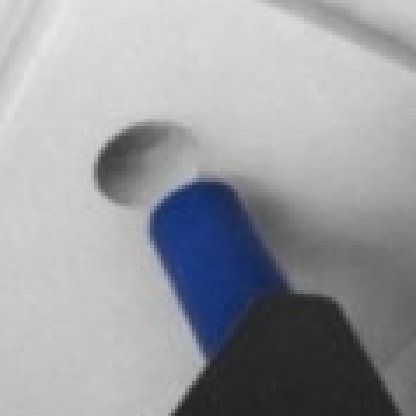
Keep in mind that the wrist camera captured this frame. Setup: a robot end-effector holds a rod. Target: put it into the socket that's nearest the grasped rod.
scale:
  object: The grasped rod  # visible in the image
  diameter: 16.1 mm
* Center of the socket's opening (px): (149, 166)
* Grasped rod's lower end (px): (194, 217)
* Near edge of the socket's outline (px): (133, 126)
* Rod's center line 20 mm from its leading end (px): (239, 304)
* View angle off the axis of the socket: 41°
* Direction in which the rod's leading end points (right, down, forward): [-0.37, -0.68, 0.64]
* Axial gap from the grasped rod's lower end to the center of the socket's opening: 2.3 mm
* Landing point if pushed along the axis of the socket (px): (191, 208)
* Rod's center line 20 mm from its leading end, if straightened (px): (230, 307)
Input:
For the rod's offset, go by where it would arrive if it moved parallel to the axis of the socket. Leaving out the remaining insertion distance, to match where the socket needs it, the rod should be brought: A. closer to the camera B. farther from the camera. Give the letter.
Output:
A
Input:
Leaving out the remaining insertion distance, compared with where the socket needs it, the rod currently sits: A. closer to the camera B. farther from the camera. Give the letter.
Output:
B
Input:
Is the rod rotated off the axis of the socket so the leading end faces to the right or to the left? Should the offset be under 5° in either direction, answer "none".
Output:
none
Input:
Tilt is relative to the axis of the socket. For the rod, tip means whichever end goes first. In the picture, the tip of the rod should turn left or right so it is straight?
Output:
right
